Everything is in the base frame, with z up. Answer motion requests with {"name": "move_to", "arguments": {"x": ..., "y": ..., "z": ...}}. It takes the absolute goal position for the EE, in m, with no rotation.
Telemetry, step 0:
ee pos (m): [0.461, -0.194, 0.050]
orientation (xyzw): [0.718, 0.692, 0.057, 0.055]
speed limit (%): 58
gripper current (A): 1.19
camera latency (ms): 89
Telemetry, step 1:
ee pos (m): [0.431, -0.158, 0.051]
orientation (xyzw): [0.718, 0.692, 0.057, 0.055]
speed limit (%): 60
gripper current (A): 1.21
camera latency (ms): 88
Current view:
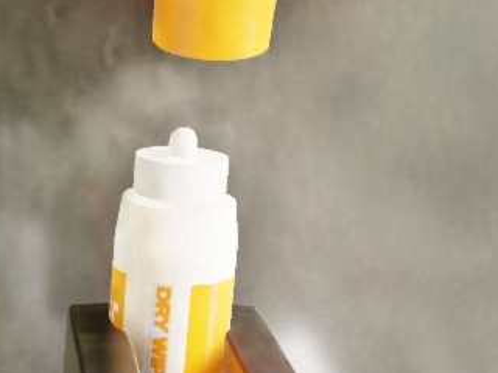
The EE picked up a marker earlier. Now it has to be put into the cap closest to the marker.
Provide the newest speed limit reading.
60%
